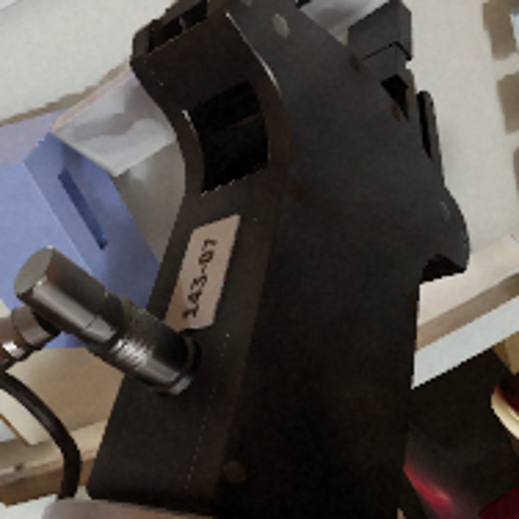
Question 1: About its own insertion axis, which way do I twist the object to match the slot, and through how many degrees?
Clockwise, through 25 degrees.
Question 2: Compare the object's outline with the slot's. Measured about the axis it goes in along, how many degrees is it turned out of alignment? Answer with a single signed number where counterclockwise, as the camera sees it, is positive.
+25 degrees
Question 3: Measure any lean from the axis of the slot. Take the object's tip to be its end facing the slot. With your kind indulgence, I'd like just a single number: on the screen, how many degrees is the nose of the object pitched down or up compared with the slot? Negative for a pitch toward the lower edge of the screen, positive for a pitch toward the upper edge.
-15°
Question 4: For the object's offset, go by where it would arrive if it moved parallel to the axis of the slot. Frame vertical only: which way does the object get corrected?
Toward the bottom
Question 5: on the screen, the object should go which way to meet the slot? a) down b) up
a
